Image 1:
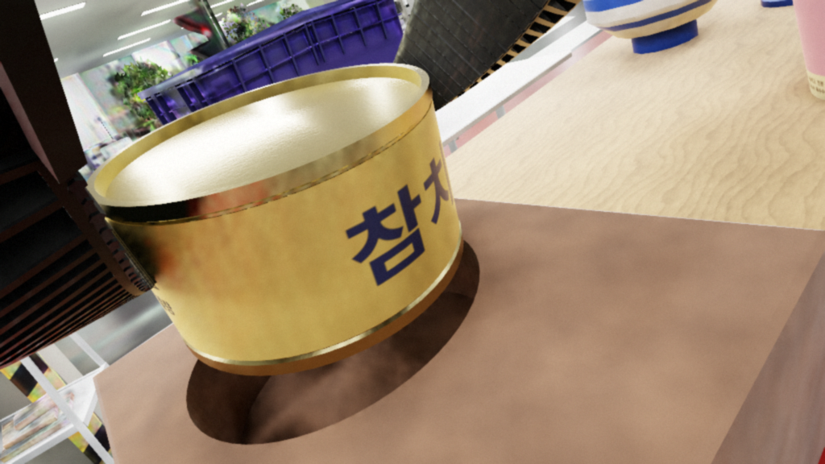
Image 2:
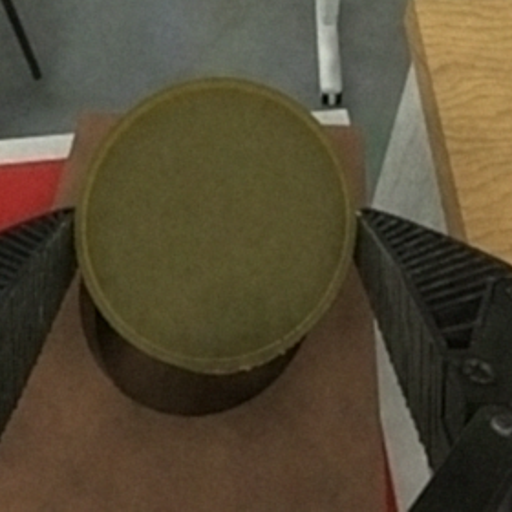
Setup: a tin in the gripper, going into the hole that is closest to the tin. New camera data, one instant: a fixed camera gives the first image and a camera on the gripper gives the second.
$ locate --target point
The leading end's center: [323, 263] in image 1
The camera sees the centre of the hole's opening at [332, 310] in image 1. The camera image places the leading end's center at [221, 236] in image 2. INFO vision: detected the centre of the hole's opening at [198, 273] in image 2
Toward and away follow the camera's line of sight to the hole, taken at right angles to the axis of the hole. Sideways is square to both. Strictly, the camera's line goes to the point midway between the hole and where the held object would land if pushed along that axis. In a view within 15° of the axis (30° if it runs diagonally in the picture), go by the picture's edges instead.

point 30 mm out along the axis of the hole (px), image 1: [273, 206]
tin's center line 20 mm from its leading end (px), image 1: [296, 197]
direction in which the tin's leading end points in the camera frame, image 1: [0.23, 0.83, 0.51]
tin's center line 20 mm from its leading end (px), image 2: [218, 221]
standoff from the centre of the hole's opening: 7.6 mm
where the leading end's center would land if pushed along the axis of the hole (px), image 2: [222, 245]
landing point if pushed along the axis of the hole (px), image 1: [335, 285]

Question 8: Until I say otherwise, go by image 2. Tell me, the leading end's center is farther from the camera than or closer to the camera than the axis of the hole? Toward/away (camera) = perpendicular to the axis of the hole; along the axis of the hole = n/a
farther

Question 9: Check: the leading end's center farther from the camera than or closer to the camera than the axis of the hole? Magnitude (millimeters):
6.6 mm farther

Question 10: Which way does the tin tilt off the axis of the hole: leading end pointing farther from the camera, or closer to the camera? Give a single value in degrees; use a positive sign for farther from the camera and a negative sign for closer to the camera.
9.6

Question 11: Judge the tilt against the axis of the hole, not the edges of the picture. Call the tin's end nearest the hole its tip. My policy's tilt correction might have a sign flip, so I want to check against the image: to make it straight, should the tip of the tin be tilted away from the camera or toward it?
The tip should be tilted toward the camera.

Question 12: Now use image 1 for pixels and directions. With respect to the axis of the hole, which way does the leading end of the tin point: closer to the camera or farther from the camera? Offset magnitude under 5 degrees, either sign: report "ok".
farther

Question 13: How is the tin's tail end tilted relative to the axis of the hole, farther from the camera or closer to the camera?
closer
